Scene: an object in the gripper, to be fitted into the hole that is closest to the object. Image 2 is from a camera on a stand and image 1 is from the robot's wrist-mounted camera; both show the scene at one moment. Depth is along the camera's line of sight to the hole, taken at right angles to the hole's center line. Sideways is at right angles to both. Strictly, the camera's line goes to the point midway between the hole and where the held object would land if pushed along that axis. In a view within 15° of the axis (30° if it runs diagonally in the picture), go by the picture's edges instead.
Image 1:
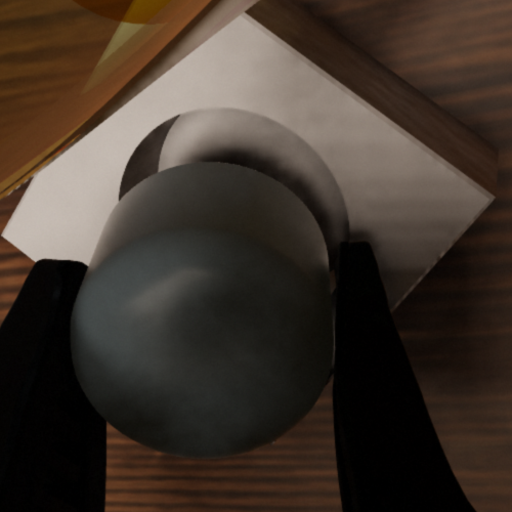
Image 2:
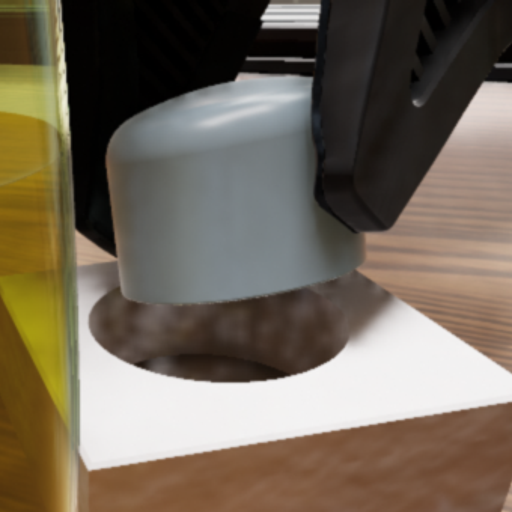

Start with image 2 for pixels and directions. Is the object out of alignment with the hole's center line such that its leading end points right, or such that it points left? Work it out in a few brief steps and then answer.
Leading end at (238, 273)
20 mm back along its center line: (224, 131)
If it were straight, that would be at (254, 133)
The difference has a component of 29.6 px left
At about 7.68 px/mm, that's 29.6 / 7.68 = 3.9 mm
Its tail end leans asin(3.9 / 20) = 11° that way, so its leading end points right
Answer: Right
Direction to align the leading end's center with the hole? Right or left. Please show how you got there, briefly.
Leading end at (238, 273), hole at (214, 319)
Gap along the axis ≈ 5.9 mm
Pushed straight in, it lands at (234, 310)
Its miss has a component of 19.0 px right
Scale that way ≈ 6.98 px/mm
Offset = 19.0 / 6.98 = 2.7 mm
Answer: Left
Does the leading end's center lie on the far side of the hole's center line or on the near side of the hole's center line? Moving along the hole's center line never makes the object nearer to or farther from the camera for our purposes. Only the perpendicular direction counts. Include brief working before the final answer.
Image 2: leading end at (238, 273), hole at (214, 319)
Image 1: leading end at (212, 267), hole at (229, 225)
Let g be the gap along the axis, d the offset away from image 2's camera, and s the offset to the right in image 2
s ≈ 2.7 mm
In image 2 it looks 6.8 mm out along the axis: 0.9 g + 0.44 d - 0.01 s = 6.8
In image 1 it looks 2.2 mm across the axis (right is positive): 0.92 d - 0.39 s = 2.2
Solving: g = 5.9 mm, d = 3.5 mm
Answer: Far side
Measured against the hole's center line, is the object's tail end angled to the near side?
No
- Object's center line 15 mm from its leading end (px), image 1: (204, 325)
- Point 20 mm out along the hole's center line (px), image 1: (179, 283)
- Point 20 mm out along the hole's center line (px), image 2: (227, 185)
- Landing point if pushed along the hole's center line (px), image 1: (225, 251)
